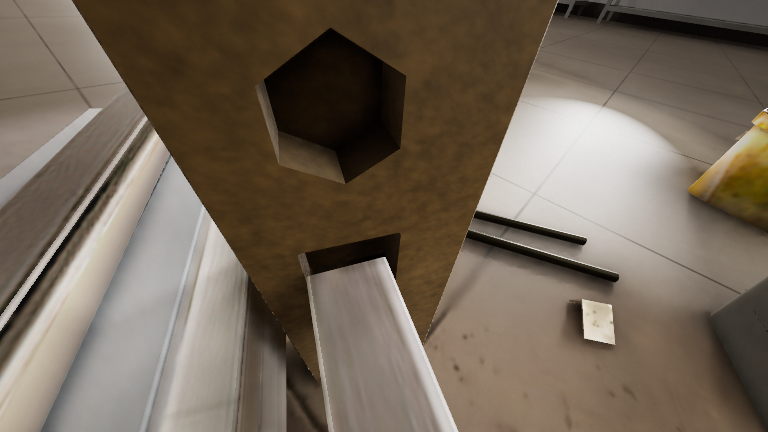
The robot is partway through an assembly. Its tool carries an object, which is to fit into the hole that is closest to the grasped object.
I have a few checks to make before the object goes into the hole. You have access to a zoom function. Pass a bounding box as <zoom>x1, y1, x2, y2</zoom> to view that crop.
<zoom>170, 200, 400, 430</zoom>
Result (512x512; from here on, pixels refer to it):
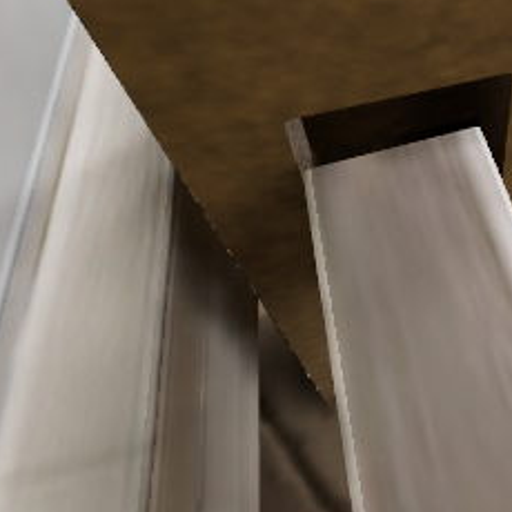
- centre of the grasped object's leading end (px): (399, 192)
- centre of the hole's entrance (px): (409, 157)
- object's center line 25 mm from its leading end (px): (450, 379)
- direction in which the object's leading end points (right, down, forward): [-0.32, -0.68, 0.66]
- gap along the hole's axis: 1.8 mm
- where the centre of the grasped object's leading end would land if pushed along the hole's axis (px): (397, 181)
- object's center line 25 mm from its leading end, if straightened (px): (443, 382)
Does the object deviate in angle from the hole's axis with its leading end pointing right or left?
left
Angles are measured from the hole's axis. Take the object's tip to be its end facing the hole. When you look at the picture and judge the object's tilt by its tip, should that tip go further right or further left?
The tip should go further right.
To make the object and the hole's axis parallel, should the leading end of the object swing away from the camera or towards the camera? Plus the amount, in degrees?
0.0°
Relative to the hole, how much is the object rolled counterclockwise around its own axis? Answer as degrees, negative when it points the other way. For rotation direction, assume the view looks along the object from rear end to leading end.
-1.0
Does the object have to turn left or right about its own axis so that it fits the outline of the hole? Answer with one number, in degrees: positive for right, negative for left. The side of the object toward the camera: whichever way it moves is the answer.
-1.0
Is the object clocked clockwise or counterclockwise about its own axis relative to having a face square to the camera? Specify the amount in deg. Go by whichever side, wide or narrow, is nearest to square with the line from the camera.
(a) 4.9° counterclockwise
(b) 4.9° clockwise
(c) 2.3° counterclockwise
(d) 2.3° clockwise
b
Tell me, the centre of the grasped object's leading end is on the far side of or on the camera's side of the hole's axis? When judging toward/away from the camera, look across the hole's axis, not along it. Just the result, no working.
far side
